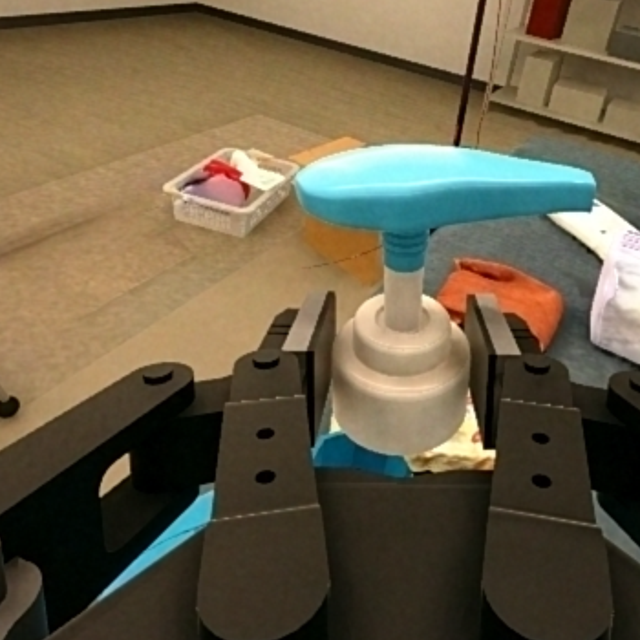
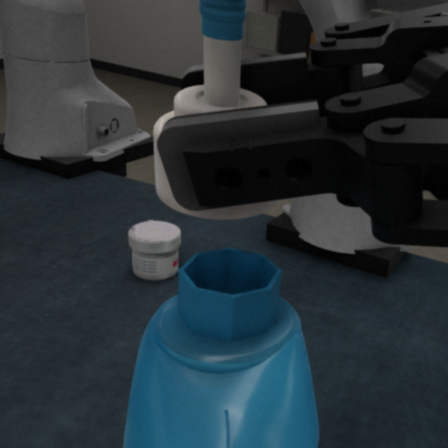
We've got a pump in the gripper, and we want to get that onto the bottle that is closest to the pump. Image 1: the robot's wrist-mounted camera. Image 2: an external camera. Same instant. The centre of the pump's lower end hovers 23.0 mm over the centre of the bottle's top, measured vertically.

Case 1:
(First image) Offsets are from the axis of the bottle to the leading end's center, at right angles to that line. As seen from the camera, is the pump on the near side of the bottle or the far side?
far

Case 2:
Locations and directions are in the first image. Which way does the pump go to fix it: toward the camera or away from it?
Toward the camera, 5 mm.

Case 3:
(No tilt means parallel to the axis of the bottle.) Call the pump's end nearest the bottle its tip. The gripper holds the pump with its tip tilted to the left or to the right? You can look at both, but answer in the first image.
The tip is tilted to the right.

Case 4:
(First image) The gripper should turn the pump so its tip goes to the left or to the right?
So the tip goes to the left.
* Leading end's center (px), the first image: (399, 399)
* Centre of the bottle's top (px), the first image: (357, 469)
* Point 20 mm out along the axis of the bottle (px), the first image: (367, 417)
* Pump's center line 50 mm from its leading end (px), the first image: (405, 235)
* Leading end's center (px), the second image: (221, 188)
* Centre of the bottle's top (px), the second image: (231, 270)
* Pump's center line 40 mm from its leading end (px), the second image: (222, 47)
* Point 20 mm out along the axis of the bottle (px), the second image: (234, 209)
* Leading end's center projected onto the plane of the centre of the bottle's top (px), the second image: (218, 256)
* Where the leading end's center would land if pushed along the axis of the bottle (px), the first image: (387, 459)

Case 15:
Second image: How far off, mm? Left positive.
4 mm

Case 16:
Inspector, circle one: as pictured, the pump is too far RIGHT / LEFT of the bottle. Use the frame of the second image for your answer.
Left

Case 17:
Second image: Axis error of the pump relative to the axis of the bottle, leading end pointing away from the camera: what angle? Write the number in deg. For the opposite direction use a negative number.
7

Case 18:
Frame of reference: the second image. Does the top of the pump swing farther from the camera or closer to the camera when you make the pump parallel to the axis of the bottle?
Farther
